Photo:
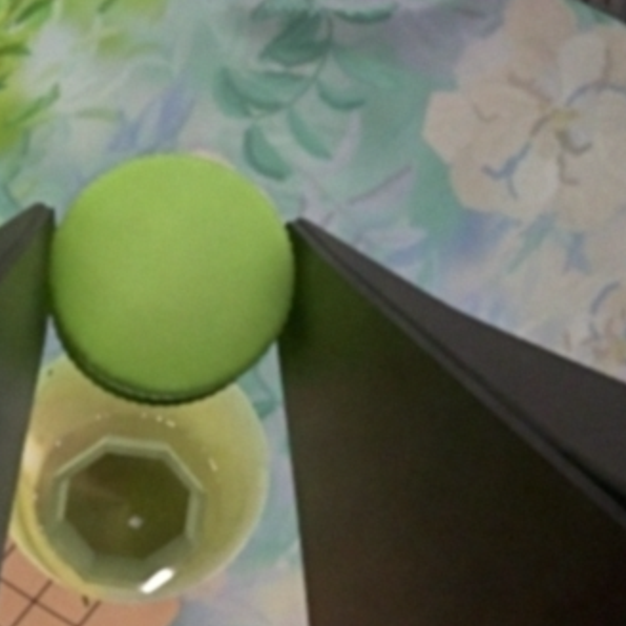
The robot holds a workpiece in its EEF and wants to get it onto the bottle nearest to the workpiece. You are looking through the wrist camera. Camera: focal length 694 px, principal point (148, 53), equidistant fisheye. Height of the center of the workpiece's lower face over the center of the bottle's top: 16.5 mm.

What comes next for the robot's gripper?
Shift the workpiece 5 mm left and 37 mm down in the image. Then guide it straight on.
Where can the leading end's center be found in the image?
(163, 292)
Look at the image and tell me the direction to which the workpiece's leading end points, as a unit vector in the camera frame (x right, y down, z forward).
[-0.04, 0.45, 0.89]
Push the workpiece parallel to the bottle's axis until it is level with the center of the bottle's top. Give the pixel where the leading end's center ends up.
(160, 303)
